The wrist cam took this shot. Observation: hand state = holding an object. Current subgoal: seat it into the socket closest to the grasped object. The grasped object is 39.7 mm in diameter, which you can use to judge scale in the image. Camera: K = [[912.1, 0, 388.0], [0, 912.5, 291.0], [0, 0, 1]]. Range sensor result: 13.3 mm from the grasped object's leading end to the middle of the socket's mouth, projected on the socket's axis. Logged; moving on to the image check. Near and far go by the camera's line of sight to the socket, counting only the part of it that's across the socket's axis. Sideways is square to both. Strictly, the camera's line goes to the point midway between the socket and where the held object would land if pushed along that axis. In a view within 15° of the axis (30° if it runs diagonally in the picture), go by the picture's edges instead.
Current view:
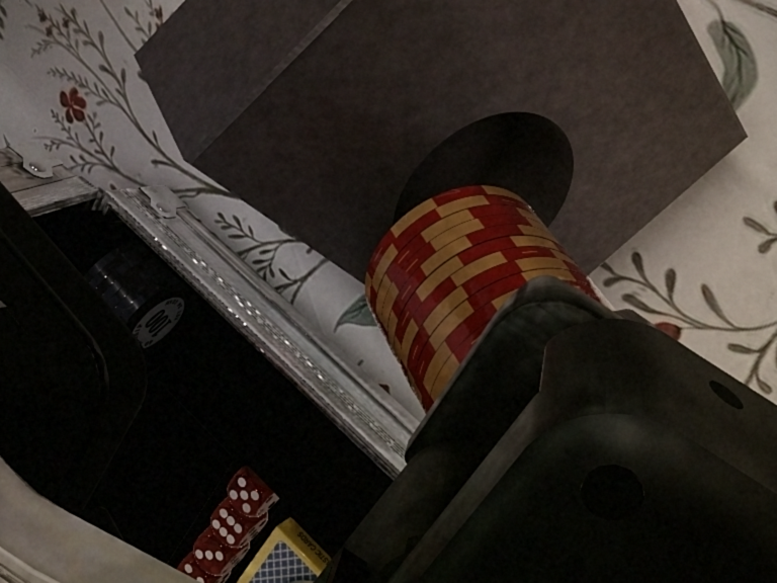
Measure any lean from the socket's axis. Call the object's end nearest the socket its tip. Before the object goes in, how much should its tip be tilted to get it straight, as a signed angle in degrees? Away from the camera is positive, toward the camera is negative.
-4°

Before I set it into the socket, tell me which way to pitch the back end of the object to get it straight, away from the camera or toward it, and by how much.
Away from the camera by 4°
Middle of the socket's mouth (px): (485, 201)
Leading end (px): (453, 265)
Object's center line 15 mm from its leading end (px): (484, 311)
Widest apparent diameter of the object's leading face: 190 px
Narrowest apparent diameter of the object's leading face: 131 px
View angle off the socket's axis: 48°
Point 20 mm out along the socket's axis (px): (531, 257)
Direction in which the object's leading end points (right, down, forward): [-0.35, -0.62, 0.70]
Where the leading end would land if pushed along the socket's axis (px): (426, 227)
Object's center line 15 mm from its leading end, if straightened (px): (488, 312)
